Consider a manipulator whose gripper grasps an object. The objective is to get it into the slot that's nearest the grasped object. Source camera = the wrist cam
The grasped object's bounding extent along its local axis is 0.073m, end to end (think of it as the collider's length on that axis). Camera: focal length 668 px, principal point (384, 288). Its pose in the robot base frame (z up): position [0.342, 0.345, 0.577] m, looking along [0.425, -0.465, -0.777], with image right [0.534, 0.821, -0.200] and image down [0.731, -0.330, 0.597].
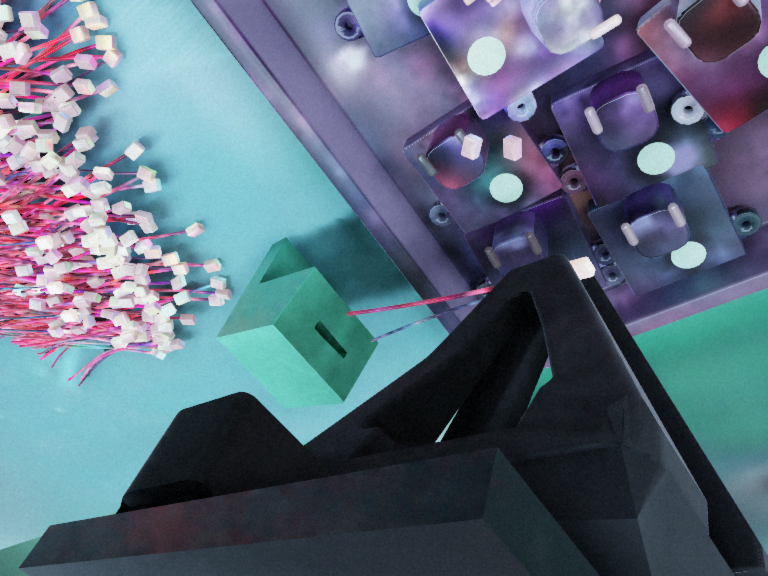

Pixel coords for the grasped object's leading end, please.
(359, 327)
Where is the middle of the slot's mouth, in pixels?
(331, 340)
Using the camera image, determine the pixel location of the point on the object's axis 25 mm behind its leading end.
(425, 310)
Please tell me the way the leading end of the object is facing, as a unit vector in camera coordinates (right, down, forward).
[-0.73, 0.22, 0.65]
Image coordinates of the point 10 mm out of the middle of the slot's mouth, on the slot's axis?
(352, 336)
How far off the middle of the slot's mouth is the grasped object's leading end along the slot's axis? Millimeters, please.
15.7 mm
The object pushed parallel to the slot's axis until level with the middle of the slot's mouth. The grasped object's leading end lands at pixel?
(324, 334)
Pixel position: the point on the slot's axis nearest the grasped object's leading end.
(365, 333)
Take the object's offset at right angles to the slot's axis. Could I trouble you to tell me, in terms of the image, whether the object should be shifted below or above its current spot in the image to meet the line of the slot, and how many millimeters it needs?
Below, 2.2 mm
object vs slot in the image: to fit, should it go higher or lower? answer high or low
low
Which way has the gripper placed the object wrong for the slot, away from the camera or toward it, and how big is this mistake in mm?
Toward the camera, 2.2 mm.
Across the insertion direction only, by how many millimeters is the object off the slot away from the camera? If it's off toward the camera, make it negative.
-2.2 mm
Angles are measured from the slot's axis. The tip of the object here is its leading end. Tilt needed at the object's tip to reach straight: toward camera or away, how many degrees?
Away, 3°
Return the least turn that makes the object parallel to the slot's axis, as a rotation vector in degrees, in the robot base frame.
[4, 0, 0]
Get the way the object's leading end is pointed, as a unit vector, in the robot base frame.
[0.04, -0.97, -0.23]
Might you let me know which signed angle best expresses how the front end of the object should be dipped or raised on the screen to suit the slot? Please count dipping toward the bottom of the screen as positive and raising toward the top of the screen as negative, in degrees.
-2°
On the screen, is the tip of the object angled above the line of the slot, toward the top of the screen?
No
